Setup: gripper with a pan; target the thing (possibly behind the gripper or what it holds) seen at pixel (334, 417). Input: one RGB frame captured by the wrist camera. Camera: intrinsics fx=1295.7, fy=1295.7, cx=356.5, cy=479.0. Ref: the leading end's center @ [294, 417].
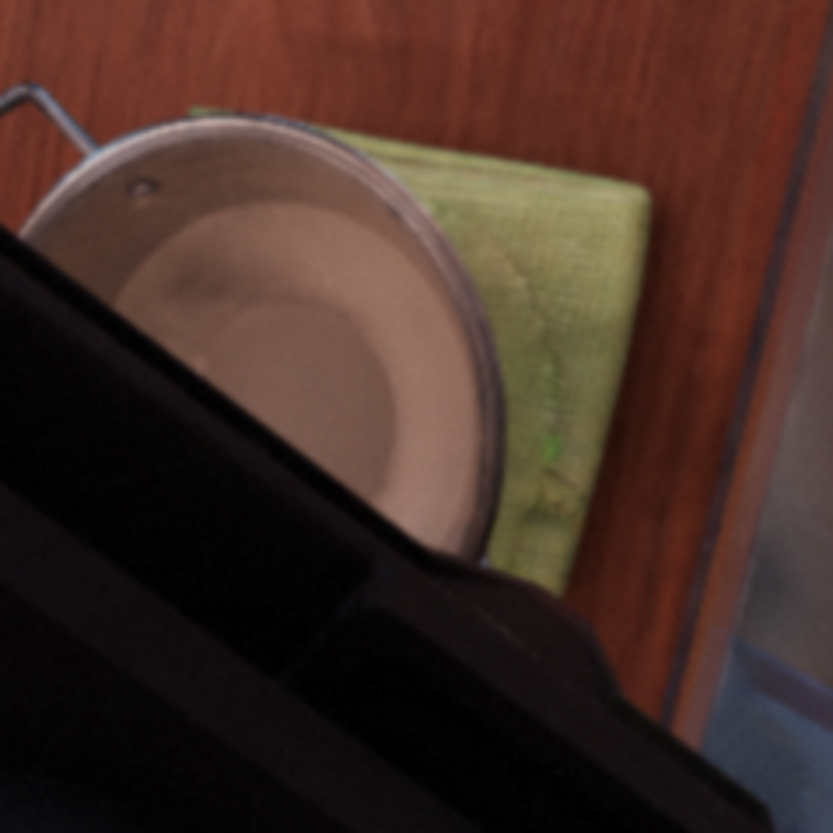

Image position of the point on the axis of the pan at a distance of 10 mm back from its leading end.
[267, 420]
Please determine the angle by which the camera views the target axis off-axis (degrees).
26
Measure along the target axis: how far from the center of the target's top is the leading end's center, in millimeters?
30 mm
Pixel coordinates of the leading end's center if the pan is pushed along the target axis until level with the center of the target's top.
[364, 411]
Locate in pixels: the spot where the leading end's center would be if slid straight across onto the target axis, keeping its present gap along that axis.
[261, 423]
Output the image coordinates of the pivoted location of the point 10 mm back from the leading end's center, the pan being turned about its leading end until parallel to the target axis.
[266, 420]
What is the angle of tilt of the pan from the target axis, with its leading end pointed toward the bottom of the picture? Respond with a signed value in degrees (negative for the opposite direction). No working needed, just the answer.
0
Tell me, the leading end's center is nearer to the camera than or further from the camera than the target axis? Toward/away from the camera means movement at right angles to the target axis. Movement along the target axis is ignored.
nearer
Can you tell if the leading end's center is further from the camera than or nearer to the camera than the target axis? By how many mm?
7 mm nearer
